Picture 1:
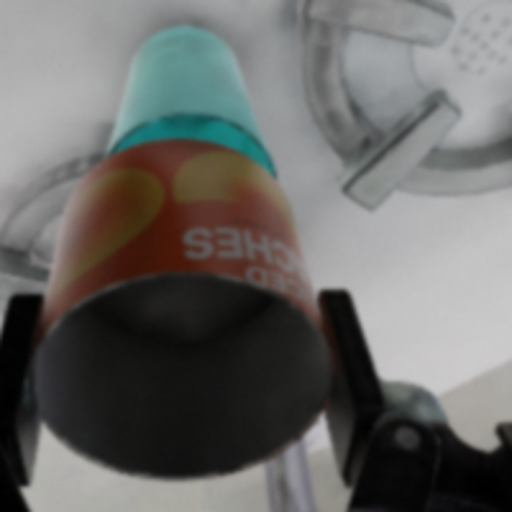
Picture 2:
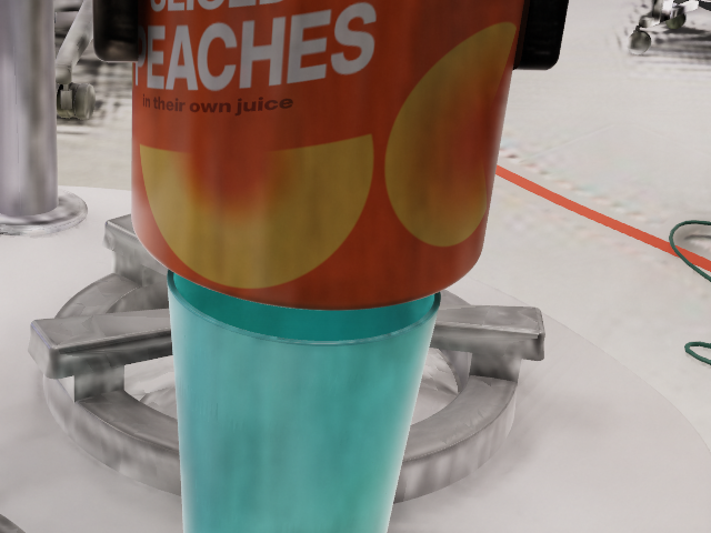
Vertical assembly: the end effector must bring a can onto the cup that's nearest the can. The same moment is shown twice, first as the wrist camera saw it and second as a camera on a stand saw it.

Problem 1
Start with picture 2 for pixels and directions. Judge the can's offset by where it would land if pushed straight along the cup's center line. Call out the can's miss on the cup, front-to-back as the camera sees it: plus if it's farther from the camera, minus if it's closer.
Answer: +13.3 mm
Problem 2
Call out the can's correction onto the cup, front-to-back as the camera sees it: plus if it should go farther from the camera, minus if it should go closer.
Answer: -13.3 mm
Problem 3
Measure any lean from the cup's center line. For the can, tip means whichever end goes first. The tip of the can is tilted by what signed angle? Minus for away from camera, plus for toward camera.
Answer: -3.9°
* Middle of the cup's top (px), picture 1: (188, 192)
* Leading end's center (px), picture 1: (178, 240)
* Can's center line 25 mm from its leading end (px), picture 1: (180, 299)
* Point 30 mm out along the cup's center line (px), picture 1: (191, 265)
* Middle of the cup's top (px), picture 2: (305, 278)
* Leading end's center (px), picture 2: (308, 225)
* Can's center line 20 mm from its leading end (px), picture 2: (317, 125)
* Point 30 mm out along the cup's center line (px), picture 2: (318, 116)
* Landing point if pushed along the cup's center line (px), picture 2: (306, 249)
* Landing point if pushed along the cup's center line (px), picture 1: (178, 230)
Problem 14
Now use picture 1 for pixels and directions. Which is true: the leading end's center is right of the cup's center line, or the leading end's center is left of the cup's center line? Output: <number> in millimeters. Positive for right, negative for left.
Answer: -3.0
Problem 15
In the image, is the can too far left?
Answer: Yes
